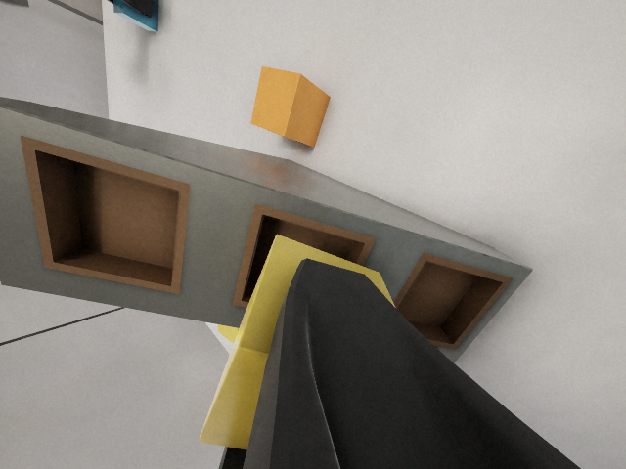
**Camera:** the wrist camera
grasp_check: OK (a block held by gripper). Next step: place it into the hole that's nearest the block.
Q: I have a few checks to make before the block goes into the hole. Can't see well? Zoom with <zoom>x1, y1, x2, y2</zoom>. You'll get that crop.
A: <zoom>180, 170, 440, 430</zoom>
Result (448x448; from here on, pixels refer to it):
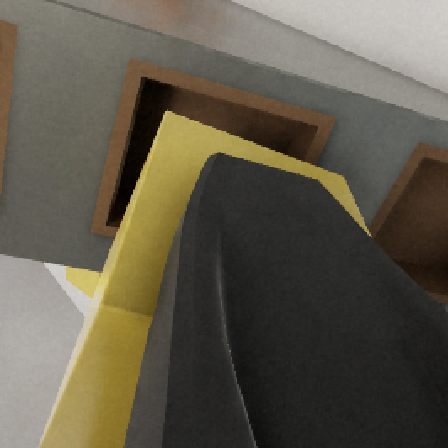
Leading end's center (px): (221, 212)
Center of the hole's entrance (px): (207, 178)
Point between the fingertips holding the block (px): (205, 264)
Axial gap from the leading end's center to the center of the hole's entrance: 13.1 mm
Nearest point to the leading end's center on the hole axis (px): (207, 210)
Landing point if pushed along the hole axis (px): (219, 179)
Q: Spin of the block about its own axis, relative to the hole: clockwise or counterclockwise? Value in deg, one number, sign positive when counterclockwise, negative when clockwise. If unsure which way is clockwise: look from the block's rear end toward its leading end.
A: -5
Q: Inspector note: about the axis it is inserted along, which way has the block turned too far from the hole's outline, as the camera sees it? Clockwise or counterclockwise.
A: clockwise
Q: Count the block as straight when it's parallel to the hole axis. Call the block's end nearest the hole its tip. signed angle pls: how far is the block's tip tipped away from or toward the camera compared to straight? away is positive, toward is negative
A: -4°
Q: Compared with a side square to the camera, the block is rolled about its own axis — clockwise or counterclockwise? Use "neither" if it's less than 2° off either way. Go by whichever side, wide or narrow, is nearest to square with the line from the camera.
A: Clockwise
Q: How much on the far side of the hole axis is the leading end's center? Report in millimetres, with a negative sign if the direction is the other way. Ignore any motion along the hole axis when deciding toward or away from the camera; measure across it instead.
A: 0.5
